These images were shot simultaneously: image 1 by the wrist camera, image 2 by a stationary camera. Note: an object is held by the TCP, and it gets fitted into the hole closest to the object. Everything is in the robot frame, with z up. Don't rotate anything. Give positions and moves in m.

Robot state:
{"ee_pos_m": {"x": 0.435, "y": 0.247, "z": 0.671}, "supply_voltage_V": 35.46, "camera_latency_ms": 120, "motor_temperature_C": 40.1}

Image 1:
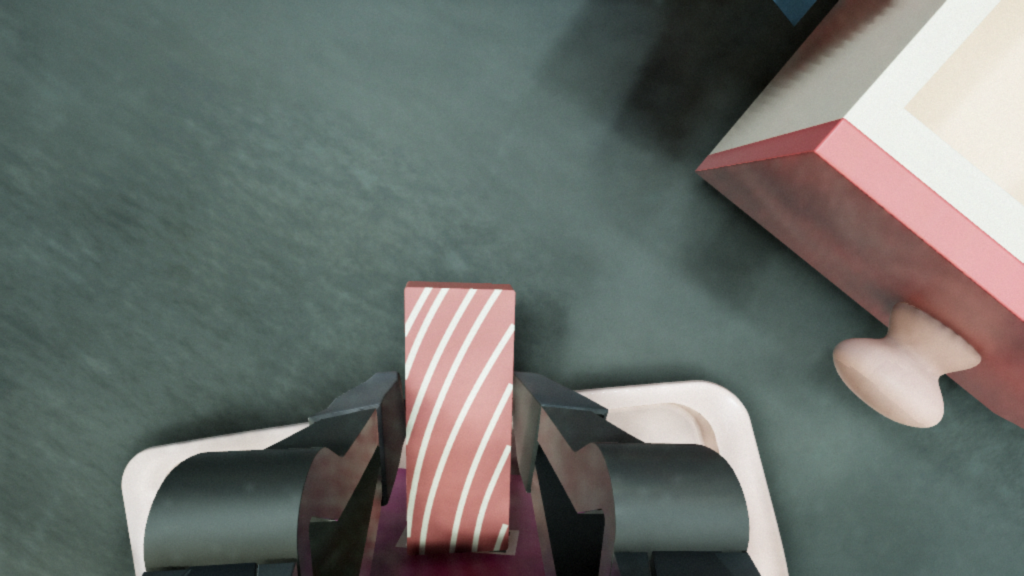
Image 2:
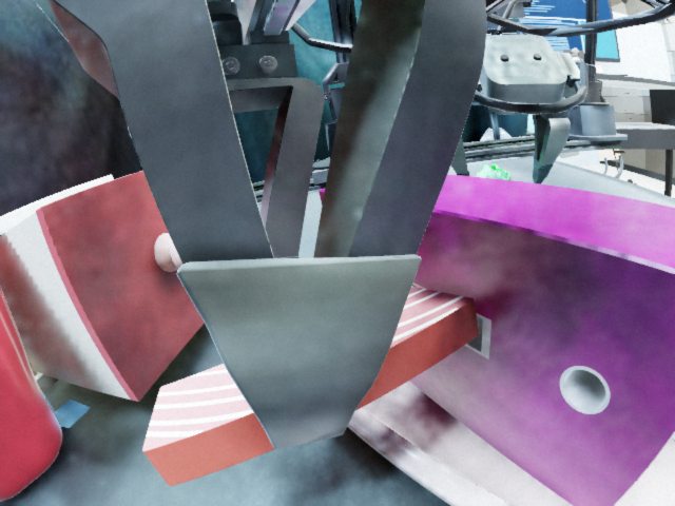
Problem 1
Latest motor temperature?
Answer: 40.1 C
